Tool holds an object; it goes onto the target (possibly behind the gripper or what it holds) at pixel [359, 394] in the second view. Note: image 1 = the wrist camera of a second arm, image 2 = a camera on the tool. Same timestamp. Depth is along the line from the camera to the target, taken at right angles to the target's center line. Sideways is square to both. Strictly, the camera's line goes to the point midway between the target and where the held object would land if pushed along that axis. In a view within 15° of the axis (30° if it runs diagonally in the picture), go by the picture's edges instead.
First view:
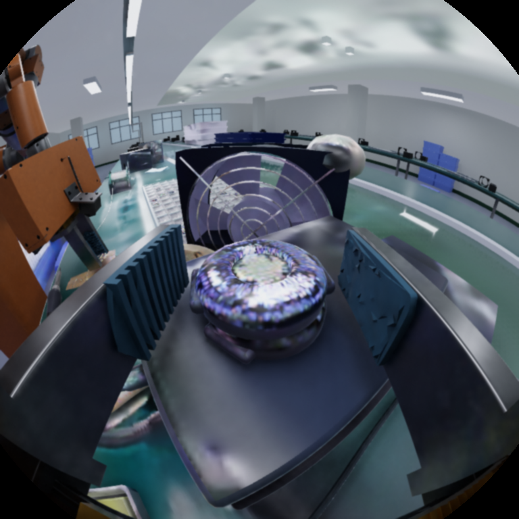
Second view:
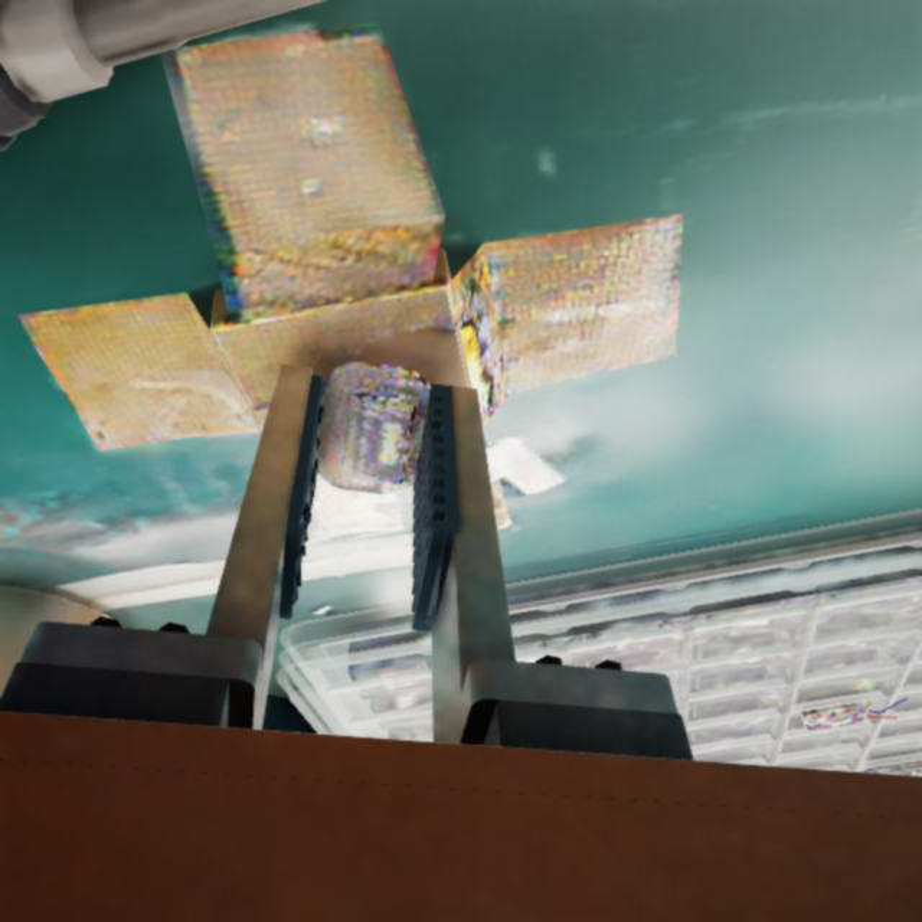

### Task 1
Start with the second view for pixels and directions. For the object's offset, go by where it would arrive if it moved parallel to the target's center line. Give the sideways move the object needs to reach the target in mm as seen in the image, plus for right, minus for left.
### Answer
-2.4 mm
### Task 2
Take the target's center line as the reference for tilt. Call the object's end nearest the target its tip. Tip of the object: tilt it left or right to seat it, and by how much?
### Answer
Left by 3°
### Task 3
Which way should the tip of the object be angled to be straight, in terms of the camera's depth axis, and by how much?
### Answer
Toward the camera, 19°
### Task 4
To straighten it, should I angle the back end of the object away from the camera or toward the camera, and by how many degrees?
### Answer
Away from the camera, 19 degrees
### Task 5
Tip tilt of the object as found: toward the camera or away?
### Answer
As found, the tip is tilted 19° away from the camera.
